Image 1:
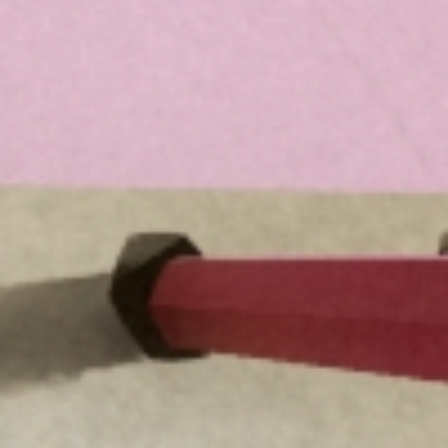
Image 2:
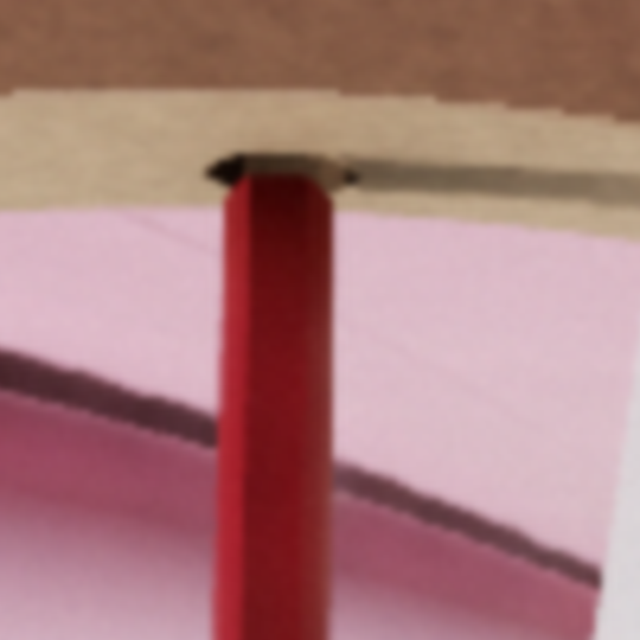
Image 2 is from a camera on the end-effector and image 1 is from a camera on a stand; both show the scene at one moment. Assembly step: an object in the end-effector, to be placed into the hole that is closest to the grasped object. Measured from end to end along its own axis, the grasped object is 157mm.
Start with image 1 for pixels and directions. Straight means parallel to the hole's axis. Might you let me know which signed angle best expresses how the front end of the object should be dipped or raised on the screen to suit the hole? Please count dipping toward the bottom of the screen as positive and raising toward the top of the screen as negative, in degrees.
+16°
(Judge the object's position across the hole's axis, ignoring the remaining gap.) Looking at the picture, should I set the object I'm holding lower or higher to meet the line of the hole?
higher
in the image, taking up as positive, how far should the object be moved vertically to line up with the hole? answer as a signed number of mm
+2 mm
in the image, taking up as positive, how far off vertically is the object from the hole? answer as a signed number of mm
-2 mm
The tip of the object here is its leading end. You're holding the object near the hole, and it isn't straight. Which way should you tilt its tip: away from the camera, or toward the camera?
toward
